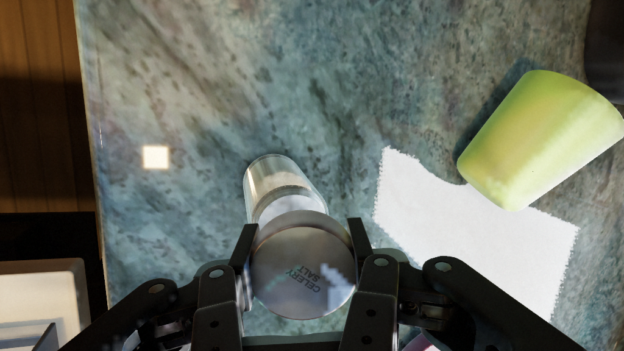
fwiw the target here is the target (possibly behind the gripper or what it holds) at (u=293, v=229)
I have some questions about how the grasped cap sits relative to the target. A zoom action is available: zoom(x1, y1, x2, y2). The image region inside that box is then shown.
zoom(230, 171, 410, 351)
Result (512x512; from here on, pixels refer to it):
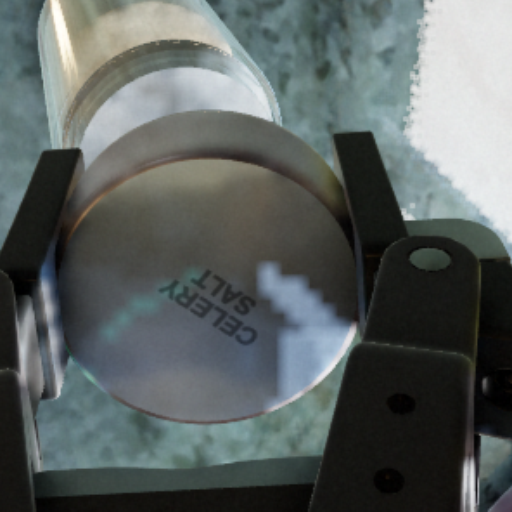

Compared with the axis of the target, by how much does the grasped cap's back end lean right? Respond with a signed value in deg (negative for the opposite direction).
-12

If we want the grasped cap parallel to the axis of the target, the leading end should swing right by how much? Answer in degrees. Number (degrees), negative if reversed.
-12

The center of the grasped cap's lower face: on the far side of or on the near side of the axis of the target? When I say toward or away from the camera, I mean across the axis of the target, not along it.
far side

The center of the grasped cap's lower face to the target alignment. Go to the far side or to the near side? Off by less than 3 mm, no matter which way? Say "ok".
ok

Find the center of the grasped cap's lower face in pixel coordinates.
(208, 242)

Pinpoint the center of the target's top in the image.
(180, 164)

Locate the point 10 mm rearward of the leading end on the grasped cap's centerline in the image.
(207, 278)

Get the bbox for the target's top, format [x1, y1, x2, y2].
[67, 58, 285, 264]

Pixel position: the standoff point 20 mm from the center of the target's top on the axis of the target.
(202, 218)

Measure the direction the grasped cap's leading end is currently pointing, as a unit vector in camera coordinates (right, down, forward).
[-0.01, -0.28, 0.96]

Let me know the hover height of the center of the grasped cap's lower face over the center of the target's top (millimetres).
24.7

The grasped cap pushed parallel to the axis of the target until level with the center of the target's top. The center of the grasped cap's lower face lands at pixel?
(179, 173)

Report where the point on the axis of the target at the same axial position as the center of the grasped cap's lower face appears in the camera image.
(208, 232)

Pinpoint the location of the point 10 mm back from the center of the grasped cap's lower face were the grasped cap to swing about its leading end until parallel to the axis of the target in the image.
(222, 277)
